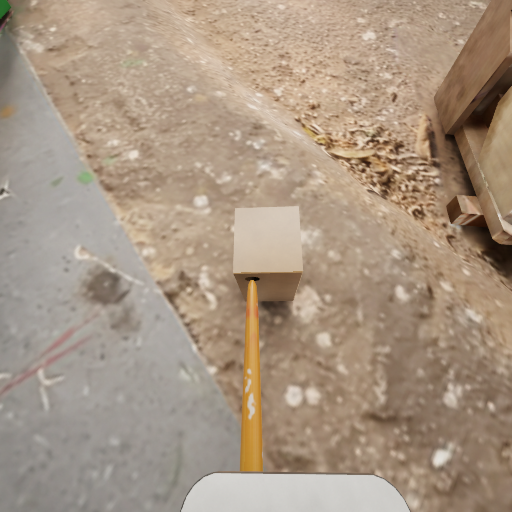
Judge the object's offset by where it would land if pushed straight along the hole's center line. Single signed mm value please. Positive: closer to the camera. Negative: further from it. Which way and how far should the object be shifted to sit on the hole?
-7.9
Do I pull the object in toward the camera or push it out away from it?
Push it out away from the camera, 7.9 mm.
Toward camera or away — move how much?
7.9 mm away from the camera.
